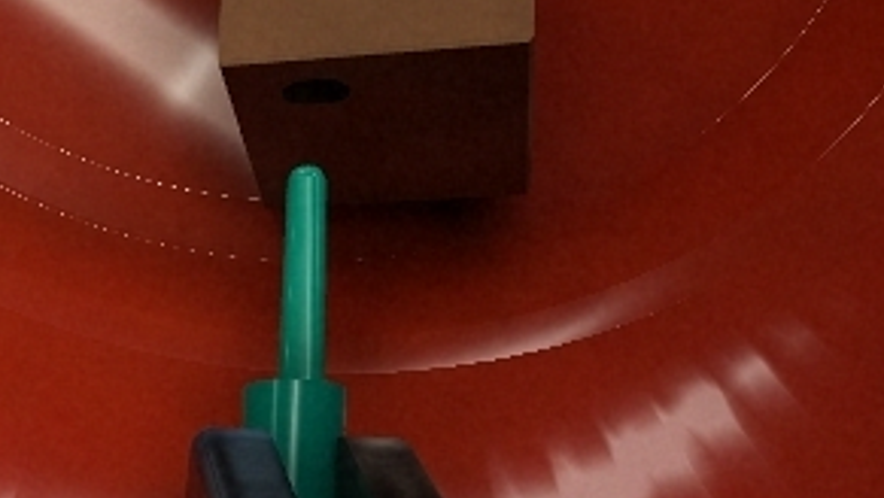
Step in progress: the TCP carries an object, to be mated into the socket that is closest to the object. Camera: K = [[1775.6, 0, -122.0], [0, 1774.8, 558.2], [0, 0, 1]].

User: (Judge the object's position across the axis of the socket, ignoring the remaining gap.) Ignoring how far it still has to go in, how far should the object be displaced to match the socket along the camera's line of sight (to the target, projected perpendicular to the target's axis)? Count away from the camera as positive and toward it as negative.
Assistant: +2 mm
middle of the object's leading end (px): (307, 168)
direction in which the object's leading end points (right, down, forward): [0.05, -0.99, 0.11]

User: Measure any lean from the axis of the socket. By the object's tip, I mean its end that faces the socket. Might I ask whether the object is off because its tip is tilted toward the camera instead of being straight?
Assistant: Yes

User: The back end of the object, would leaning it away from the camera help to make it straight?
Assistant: No
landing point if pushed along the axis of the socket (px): (310, 81)
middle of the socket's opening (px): (315, 91)
